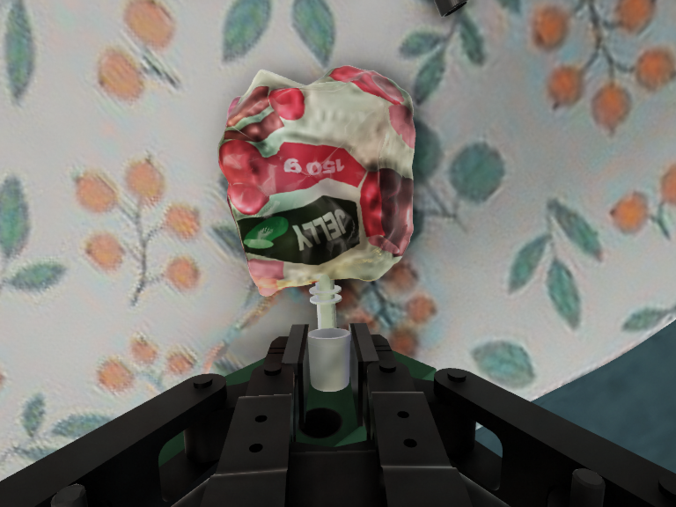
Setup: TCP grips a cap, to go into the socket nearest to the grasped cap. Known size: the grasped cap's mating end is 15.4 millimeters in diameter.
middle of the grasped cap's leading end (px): (330,385)
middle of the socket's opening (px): (320,422)
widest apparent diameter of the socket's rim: 42 px
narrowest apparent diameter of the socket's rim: 29 px
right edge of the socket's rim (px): (341,421)
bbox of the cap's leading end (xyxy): [310, 378, 349, 393]
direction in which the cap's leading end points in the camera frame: [0.02, 1.00, 0.04]
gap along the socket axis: 14.7 mm
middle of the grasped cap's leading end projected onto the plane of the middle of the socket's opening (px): (331,418)
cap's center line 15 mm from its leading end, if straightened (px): (329,349)
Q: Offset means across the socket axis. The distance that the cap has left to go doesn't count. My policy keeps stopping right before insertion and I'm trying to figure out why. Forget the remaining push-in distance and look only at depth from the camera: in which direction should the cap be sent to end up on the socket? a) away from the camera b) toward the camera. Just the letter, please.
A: b
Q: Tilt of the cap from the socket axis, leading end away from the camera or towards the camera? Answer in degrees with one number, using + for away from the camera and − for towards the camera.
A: -13
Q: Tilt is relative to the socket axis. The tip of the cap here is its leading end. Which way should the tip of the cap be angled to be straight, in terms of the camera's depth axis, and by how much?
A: Away from the camera, 13°
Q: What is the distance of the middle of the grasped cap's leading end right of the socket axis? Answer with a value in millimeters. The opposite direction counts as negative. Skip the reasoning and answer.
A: 4.3
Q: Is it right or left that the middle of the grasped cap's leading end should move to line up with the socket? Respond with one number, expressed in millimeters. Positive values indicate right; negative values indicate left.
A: -4.3
